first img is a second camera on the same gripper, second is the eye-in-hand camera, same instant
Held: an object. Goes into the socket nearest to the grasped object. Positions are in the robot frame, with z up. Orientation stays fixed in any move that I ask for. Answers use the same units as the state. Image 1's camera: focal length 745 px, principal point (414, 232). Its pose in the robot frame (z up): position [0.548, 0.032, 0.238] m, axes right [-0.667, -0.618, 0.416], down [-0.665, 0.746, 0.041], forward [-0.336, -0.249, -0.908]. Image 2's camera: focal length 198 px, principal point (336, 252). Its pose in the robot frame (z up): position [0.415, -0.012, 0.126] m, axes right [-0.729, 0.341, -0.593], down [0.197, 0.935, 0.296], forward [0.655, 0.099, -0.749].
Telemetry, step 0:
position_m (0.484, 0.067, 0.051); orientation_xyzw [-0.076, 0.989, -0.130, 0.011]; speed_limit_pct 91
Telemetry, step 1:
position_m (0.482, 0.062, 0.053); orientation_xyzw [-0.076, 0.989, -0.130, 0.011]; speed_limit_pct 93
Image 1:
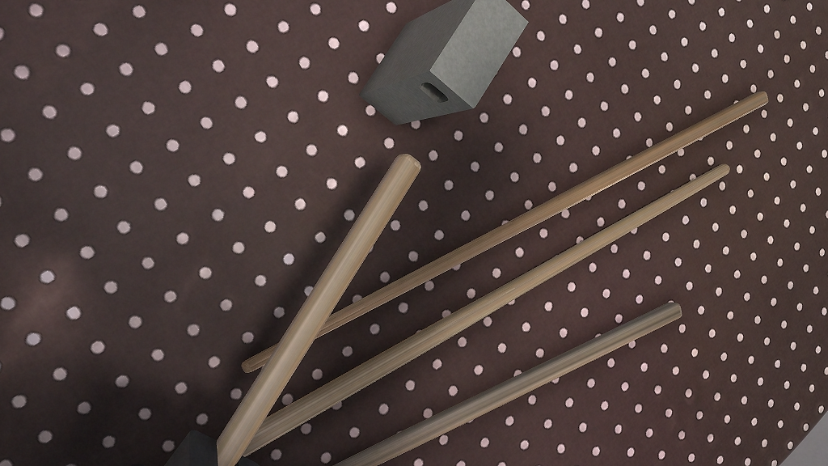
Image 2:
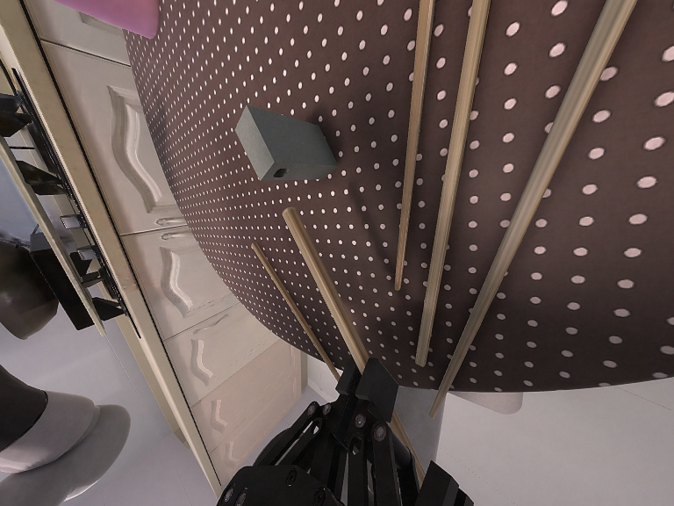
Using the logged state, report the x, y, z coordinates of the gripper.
(0.482, 0.062, 0.053)
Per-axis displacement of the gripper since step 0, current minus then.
(-0.002, -0.005, 0.002)
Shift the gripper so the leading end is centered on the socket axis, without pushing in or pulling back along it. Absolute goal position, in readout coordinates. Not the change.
(0.484, 0.062, 0.044)
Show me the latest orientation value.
[-0.076, 0.989, -0.130, 0.011]
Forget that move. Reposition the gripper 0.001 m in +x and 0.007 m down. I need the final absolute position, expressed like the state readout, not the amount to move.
(0.483, 0.062, 0.046)
